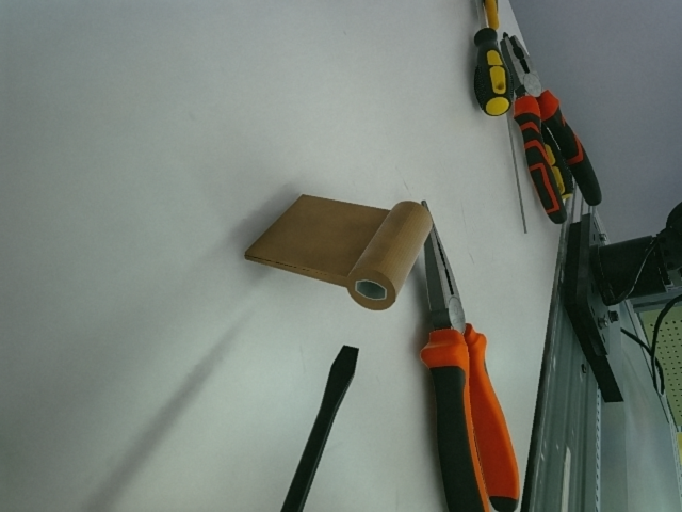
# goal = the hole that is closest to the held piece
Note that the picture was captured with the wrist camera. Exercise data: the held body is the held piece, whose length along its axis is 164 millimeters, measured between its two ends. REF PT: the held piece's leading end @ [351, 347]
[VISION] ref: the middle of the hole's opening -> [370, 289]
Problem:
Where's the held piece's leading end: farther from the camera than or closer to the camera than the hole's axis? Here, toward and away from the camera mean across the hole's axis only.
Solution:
Farther
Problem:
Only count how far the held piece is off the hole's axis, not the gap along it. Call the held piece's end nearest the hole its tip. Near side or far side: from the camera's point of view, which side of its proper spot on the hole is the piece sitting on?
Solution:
Far side
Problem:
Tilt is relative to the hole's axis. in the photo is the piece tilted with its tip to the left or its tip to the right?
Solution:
left
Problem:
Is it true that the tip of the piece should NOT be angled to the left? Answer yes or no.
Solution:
yes
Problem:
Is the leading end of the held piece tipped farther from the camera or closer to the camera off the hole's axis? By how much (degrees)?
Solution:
0°
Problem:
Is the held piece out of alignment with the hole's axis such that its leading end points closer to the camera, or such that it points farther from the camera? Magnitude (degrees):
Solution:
0°
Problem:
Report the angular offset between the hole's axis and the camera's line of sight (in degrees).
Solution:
43
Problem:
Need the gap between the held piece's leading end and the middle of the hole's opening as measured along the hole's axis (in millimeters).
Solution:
14
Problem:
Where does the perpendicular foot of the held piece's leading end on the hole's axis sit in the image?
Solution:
[353, 320]
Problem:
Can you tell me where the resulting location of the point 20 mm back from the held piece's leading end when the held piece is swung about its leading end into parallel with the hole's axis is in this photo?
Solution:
[323, 398]
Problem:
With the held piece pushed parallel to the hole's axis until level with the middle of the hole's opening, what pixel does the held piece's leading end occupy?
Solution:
[368, 316]
